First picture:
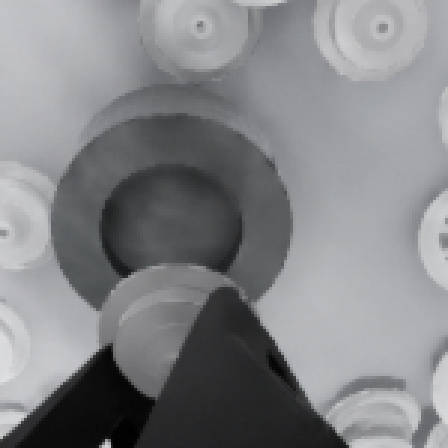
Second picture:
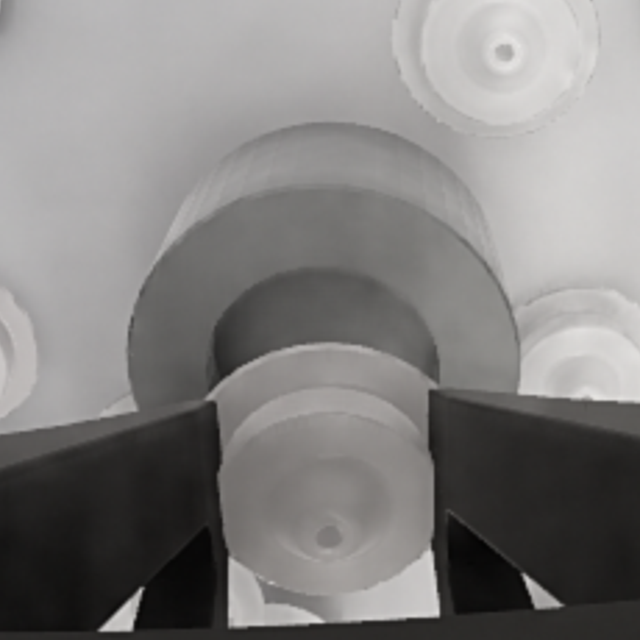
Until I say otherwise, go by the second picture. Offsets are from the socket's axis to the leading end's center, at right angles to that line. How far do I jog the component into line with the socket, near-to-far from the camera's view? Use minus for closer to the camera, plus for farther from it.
+6.3 mm
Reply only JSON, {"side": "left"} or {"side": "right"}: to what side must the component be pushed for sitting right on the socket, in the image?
{"side": "left"}
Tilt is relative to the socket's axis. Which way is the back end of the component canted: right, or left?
It's canted right.
